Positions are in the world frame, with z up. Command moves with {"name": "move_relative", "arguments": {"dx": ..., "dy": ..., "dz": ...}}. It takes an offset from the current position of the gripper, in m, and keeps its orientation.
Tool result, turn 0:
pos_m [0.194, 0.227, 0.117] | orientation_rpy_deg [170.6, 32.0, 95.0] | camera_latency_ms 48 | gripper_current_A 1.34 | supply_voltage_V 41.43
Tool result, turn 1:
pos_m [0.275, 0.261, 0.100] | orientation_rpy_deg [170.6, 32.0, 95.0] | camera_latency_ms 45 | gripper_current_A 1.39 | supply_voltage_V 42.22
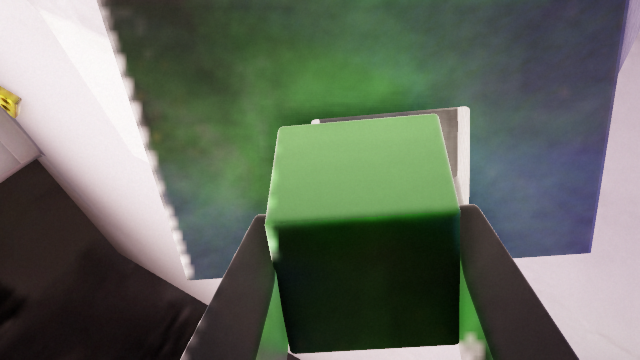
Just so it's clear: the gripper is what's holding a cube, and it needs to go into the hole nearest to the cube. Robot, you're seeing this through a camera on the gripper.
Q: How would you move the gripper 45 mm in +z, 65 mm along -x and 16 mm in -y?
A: {"name": "move_relative", "arguments": {"dx": -0.065, "dy": -0.016, "dz": 0.045}}

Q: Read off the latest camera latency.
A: 45 ms
